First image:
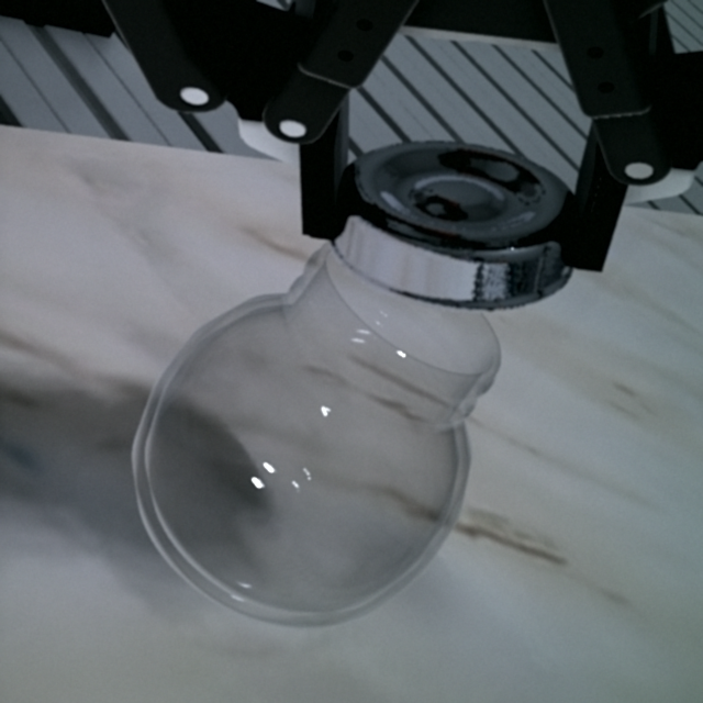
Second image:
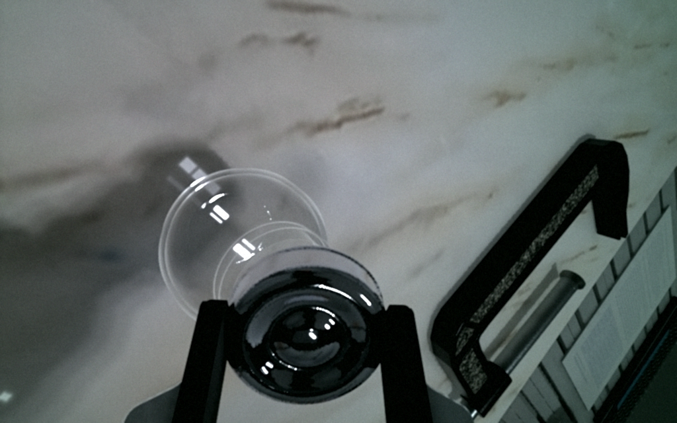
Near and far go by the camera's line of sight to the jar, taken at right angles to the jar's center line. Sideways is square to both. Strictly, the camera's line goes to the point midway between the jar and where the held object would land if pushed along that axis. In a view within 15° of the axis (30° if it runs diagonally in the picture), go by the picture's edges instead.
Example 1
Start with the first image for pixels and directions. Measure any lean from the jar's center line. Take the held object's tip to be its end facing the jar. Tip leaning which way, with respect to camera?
Away from the camera.

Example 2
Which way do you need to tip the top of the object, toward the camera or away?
away

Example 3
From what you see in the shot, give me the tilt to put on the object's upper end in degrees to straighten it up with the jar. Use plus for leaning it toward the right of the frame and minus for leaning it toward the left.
24°

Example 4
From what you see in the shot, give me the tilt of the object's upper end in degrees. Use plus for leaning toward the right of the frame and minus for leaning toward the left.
-24°
